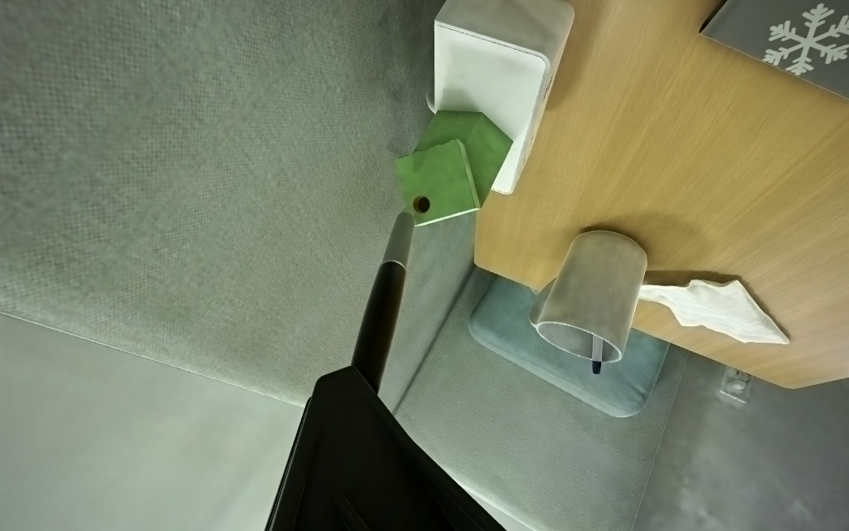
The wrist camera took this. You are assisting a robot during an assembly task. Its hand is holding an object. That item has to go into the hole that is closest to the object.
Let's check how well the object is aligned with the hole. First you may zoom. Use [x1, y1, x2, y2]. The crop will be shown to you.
[360, 150, 460, 250]
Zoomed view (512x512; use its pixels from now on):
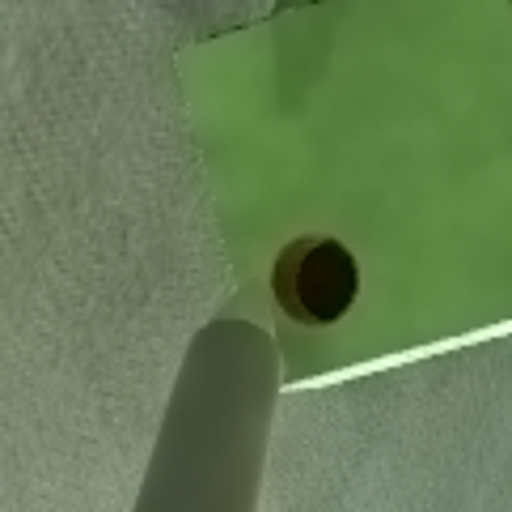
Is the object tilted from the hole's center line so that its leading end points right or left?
Left
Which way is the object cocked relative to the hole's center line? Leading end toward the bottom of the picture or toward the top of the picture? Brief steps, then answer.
Leading end at [254, 286]
30 mm back along its center line: [220, 415]
If it were straight, that would be at [170, 280]
The difference has a component of 135.5 px toward the bottom of the picture
At about 10.45 px/mm, that's 135.5 / 10.45 = 13.0 mm
Its back end leans asin(13.0 / 30) = 26° that way, so its leading end points toward the top of the picture
=> Up
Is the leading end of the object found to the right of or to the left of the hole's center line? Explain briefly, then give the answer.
Leading end at [254, 286], hole at [314, 279]
Gap along the axis ≈ 16.8 mm
Pushed straight in, it lands at [292, 289]
Its miss has a component of 21.5 px left
Scale that way ≈ 8.33 px/mm
Offset = 21.5 / 8.33 = 2.6 mm
=> Left
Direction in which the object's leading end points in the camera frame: [0.08, -0.53, 0.84]
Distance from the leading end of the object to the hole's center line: 2.8 mm
